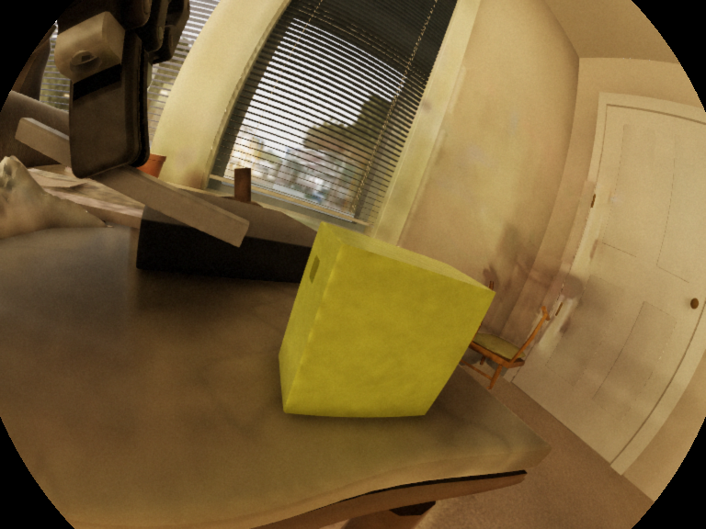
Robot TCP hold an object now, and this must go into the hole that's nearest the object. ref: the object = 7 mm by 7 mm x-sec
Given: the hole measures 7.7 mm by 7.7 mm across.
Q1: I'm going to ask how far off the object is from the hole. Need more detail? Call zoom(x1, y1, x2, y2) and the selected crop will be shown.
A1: zoom(130, 110, 370, 350)
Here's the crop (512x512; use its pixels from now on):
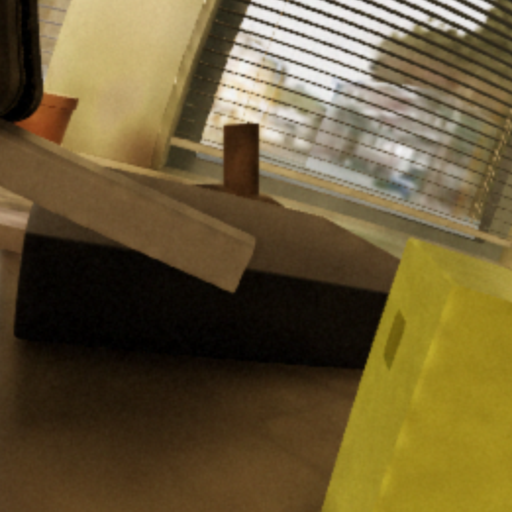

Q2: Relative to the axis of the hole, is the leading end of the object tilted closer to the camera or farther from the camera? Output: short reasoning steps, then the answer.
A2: If it were straight, the object would be seen about 93° from end-on
It's seen about 85° from end-on
Its tail end leans 93 - 85 = 8° closer to the camera, so its leading end points farther from the camera
So: Farther

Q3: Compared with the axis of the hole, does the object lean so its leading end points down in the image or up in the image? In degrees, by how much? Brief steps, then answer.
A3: Leading end at x=244, y=264
30 mm back along its center line: x=51, y=175
If it were straight, that would be at x=50, y=209
The difference has a component of 31.3 px up in the image
At about 7.53 px/mm, that's 31.3 / 7.53 = 4.2 mm
Its tail end leans asin(4.2 / 30) = 8° that way, so its leading end points down in the image
So: Down, 8°
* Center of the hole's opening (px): x=393, y=339
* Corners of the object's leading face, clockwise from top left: x=255, y=235, x=254, y=248, x=232, y=295, x=235, y=279
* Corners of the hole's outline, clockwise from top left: x=398, y=306, x=406, y=322, x=389, y=373, x=382, y=353
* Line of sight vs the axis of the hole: 77°
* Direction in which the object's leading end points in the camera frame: [0.79, 0.37, 0.49]
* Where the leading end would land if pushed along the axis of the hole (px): x=402, y=309
